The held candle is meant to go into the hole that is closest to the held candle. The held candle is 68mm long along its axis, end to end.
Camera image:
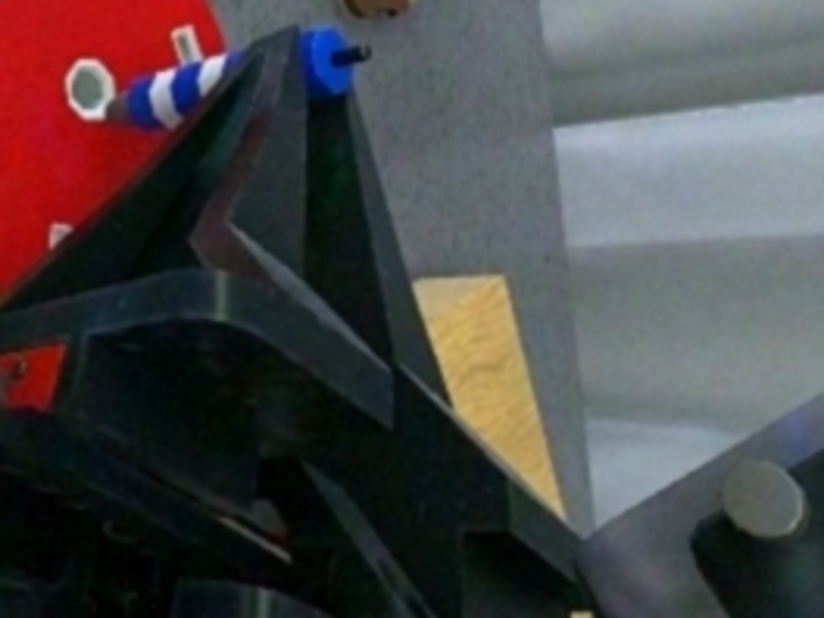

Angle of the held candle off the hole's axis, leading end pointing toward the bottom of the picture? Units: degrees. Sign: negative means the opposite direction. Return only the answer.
0
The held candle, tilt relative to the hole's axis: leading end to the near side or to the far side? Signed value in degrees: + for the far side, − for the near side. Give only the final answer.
0
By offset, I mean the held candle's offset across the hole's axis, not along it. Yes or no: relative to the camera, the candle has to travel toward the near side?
No
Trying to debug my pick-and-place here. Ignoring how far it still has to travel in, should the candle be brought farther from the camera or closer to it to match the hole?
Farther
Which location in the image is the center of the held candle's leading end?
(113, 113)
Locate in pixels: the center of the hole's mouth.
(91, 89)
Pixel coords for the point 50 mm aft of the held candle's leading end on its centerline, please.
(286, 71)
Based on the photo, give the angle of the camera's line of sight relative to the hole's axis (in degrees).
40 degrees
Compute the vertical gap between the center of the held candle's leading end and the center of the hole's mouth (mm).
8.7 mm
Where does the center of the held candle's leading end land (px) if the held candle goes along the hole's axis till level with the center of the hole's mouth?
(89, 119)
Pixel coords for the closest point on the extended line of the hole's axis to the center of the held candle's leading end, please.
(115, 82)
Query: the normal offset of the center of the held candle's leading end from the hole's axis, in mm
7.2 mm
